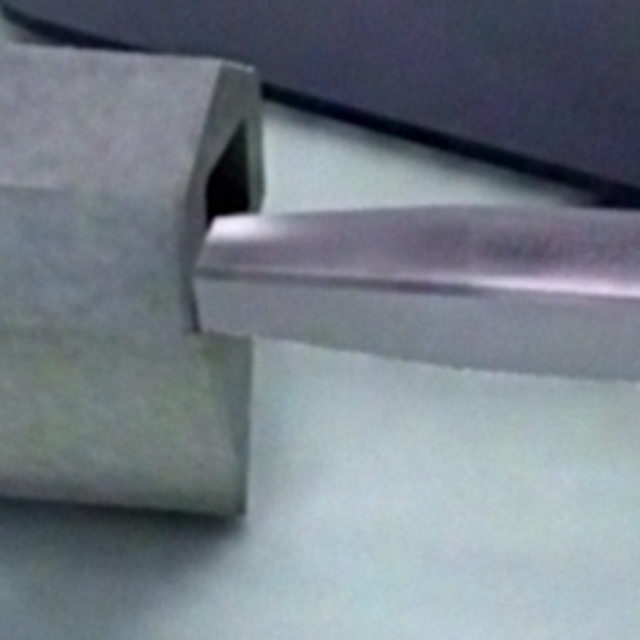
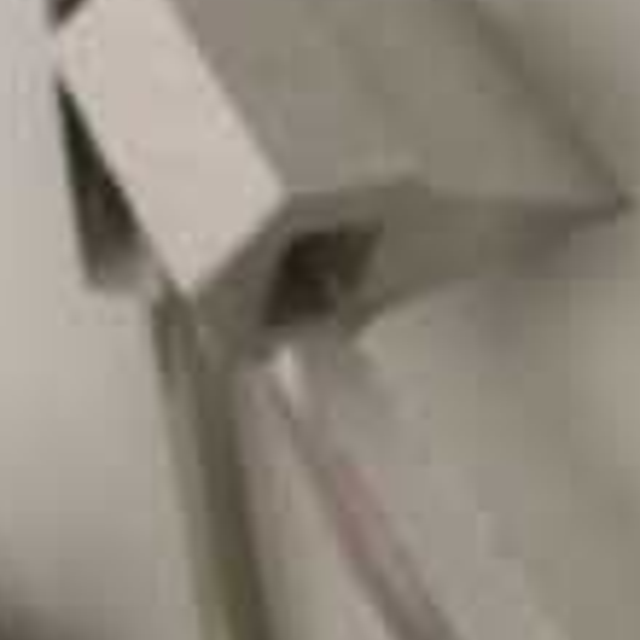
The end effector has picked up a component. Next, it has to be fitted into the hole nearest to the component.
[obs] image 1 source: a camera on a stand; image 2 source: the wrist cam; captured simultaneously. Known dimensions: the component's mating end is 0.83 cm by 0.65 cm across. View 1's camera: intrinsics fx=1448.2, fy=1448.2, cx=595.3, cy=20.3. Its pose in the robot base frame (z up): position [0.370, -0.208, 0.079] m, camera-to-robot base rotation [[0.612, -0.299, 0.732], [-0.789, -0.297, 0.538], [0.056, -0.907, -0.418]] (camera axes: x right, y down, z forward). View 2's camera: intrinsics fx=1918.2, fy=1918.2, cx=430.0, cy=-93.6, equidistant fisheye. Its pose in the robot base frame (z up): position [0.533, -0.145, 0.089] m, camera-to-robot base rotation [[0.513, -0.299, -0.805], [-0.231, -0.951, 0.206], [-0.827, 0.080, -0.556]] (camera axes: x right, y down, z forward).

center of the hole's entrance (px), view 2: (320, 275)
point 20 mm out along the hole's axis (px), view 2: (471, 512)

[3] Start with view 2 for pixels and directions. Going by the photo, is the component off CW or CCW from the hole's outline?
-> It's off 5.3° CCW.

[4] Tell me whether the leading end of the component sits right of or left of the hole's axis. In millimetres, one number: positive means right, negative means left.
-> -3.9
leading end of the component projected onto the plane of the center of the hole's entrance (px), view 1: (192, 270)
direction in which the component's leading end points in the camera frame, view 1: [-1.00, -0.05, 0.03]

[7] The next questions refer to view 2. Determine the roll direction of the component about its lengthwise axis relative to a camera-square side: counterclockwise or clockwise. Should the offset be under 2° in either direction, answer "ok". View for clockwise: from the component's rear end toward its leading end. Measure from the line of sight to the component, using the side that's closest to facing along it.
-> clockwise
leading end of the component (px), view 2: (305, 360)
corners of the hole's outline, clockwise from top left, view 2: (289, 237), (388, 218), (350, 311), (254, 331)
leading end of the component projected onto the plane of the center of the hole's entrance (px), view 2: (299, 349)
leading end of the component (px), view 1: (208, 272)
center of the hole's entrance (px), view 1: (228, 195)

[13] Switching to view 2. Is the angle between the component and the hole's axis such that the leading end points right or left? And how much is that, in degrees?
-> 1.2° right
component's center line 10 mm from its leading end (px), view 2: (370, 473)
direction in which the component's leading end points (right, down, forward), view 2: [-0.46, -0.61, 0.64]

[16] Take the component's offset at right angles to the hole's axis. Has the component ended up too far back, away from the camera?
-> Yes
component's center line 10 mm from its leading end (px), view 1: (370, 280)
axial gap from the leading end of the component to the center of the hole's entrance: 0.9 mm
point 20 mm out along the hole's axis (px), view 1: (531, 218)
